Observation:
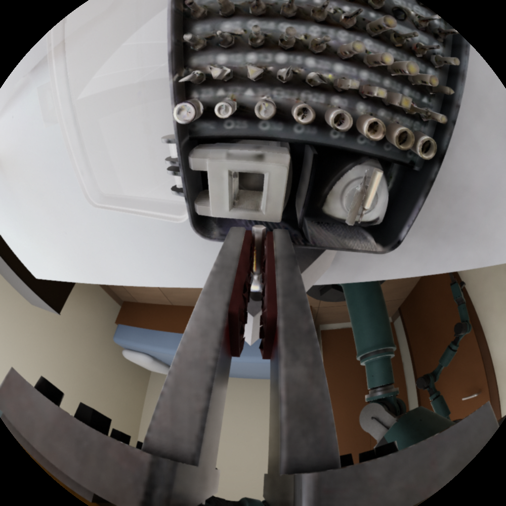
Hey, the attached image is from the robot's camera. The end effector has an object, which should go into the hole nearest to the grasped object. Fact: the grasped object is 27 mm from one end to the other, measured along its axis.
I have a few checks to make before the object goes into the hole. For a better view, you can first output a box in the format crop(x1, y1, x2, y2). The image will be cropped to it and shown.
crop(190, 210, 300, 320)
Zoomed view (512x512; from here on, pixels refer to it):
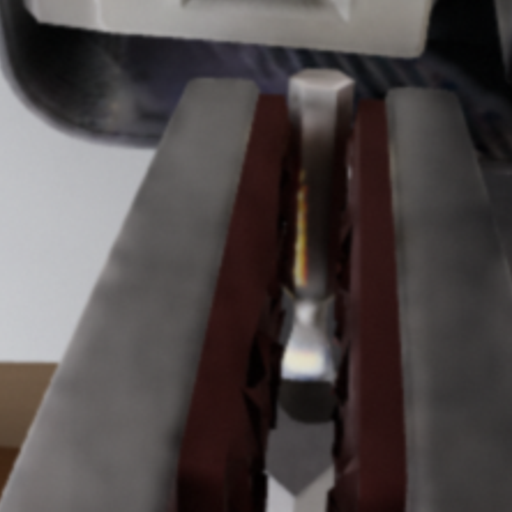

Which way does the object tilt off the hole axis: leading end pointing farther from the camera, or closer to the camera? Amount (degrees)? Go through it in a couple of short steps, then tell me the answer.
If it were straight, the object would be seen about 33° from end-on
It's seen about 51° from end-on
Its rear end leans 51 - 33 = 18° farther from the camera, so its leading end points closer to the camera
=> Closer, 18°

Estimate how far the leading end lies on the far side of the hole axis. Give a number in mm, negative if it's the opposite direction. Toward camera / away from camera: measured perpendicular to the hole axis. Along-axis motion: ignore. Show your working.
Leading end at (307,378), hole at (312,393)
Gap along the axis ≈ 3.1 mm
Pushed straight in, it lands at (305,397)
Its miss has a component of 4.3 px closer to the camera
Scale that way ≈ 9.55 px/mm
Offset = 4.3 / 9.55 = 0.5 mm
=> -0.5

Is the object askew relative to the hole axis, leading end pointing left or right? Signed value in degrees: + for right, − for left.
2
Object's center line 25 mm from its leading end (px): (321,107)
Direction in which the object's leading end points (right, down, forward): [-0.03, 0.88, 0.48]
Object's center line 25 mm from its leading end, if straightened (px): (326,171)
